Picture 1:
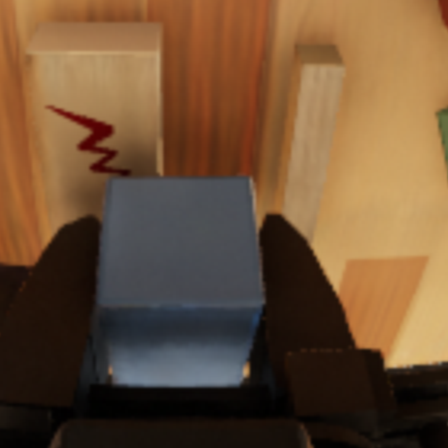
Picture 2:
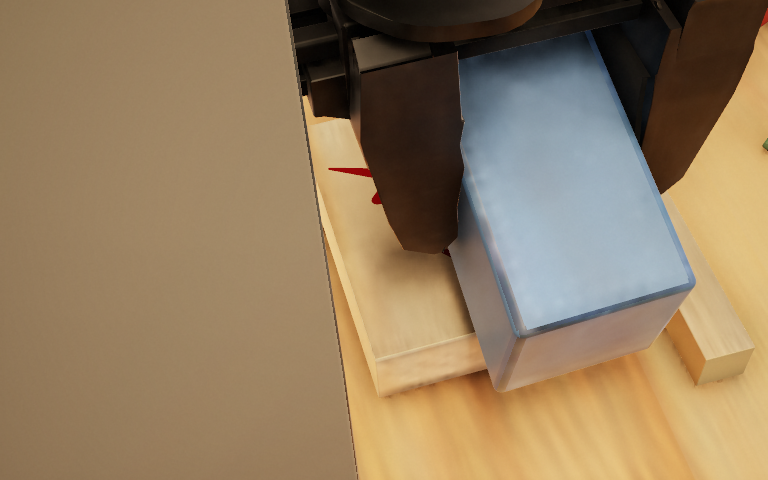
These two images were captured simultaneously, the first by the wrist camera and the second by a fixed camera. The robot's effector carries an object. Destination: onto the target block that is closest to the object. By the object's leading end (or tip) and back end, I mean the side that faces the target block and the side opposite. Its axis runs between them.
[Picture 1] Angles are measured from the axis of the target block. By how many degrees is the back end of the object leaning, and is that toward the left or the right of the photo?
2°, toward the right.
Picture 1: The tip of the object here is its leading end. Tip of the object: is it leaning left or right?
Left.
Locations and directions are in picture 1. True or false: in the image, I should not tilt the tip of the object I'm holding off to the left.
True
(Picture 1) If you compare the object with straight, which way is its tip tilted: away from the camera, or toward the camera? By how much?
Toward the camera, 14 degrees
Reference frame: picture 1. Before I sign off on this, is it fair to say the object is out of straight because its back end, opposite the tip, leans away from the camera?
Yes
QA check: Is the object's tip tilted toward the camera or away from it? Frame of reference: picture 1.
The tip is tilted 14° toward the camera.
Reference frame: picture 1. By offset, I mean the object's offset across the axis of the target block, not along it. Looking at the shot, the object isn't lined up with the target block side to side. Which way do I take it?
Left
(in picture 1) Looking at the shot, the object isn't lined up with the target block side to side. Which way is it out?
Right
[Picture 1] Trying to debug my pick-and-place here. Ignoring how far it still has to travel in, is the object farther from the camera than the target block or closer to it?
Farther
